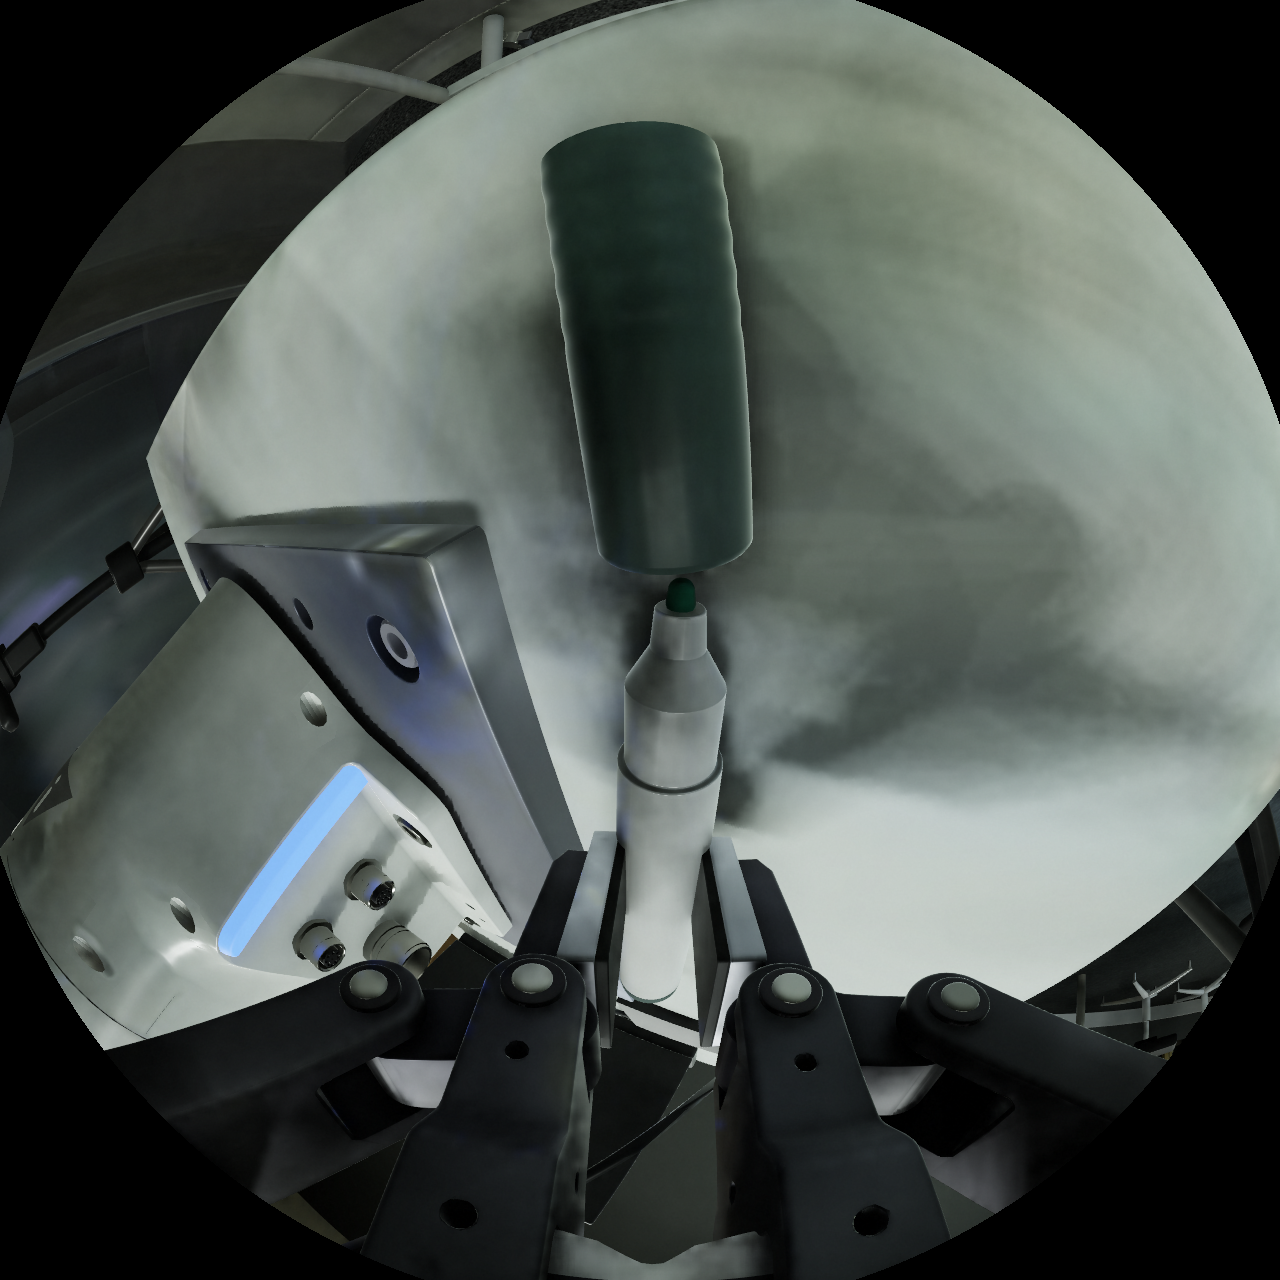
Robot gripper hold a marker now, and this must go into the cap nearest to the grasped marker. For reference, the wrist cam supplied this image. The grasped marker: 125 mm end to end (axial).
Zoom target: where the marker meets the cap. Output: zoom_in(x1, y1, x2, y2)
zoom_in(470, 390, 850, 770)
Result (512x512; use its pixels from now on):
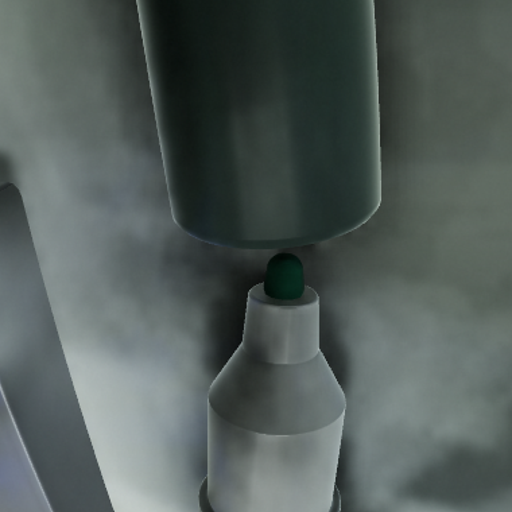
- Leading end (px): (285, 254)
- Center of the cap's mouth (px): (276, 203)
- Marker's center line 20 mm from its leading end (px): (274, 425)
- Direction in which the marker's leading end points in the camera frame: [0.02, -0.90, -0.44]
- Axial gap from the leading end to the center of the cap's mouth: 8.2 mm
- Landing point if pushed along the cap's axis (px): (279, 175)
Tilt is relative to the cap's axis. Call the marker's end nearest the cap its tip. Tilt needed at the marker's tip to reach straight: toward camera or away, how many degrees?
Toward, 9°
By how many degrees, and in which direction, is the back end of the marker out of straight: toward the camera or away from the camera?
9°, toward the camera
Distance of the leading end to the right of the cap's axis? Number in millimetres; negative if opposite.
+0.5
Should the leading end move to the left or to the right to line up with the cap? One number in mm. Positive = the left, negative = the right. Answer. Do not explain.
+0.5
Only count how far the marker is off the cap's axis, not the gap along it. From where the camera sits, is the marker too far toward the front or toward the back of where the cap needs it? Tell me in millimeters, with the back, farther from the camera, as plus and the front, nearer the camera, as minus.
+6.8 mm
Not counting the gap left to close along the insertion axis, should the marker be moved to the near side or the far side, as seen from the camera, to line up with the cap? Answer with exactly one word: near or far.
near
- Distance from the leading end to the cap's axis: 6.8 mm
